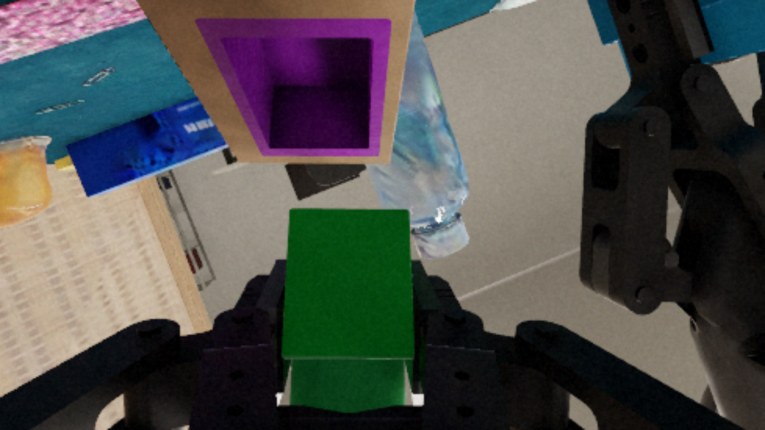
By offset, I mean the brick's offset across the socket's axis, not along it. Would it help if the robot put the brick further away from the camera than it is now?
No
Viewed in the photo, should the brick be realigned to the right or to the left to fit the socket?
Left
